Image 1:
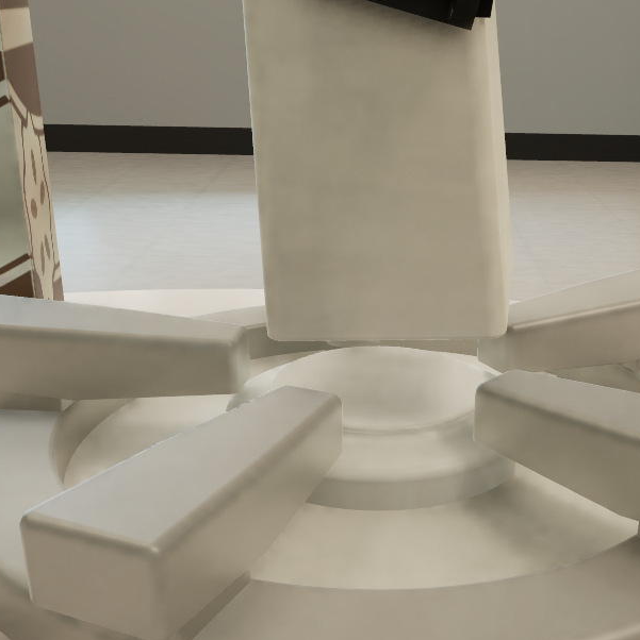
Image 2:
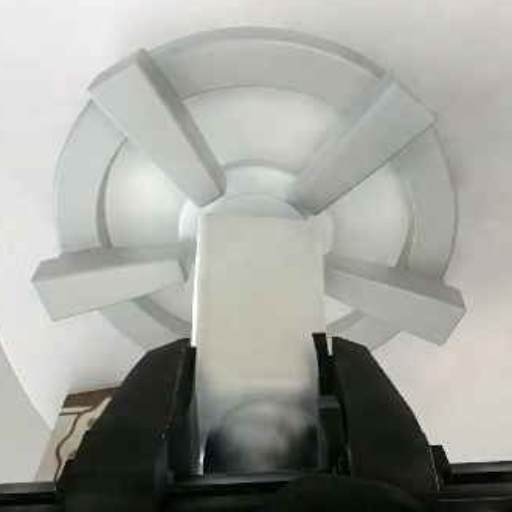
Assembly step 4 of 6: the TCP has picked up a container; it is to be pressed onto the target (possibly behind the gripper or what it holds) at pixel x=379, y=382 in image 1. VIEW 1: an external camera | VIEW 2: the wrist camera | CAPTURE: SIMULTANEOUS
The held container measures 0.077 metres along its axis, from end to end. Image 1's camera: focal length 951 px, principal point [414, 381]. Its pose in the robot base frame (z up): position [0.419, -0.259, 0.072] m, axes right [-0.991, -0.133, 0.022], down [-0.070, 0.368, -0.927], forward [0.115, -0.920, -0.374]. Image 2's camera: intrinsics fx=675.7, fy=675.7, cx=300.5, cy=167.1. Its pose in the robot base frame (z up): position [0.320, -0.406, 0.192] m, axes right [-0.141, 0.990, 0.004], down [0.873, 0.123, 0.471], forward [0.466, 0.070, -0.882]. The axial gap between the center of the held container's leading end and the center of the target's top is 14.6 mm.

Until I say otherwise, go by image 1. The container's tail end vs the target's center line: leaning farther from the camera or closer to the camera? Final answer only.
closer

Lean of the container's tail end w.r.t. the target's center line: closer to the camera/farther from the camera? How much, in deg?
3.2 degrees closer

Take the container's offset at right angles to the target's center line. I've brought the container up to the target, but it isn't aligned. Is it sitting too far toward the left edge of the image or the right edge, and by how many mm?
The right edge, 3.1 mm

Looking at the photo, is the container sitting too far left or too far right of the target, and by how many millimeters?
Too far right, 3.1 mm

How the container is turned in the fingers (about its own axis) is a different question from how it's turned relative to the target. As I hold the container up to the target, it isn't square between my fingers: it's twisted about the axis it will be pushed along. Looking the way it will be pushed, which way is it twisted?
Clockwise

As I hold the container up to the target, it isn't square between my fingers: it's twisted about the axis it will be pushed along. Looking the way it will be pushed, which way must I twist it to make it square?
Counterclockwise

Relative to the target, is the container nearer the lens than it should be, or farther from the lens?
Nearer

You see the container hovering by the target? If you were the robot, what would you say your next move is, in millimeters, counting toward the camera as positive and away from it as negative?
-0.8 mm

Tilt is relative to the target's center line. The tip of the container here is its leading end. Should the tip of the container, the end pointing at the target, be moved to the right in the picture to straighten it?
No

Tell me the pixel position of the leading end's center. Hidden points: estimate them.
[400, 298]

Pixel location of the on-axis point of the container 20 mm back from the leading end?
[390, 172]

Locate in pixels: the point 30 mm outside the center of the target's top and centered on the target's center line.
[381, 200]

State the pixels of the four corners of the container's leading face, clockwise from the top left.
[316, 265], [514, 261], [506, 340], [263, 342]

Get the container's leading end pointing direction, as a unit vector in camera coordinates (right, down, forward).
[0.06, 0.90, 0.43]

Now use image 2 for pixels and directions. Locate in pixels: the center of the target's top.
[255, 243]

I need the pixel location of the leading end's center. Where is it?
[255, 262]

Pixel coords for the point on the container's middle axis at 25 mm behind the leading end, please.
[255, 324]

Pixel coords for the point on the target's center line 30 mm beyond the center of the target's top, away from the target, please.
[249, 304]

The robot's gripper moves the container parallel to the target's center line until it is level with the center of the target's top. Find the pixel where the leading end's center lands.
[257, 235]

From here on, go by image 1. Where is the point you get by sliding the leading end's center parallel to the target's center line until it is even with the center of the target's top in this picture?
[398, 384]

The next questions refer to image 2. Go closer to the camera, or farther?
Farther.

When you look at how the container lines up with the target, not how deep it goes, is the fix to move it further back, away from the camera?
Yes
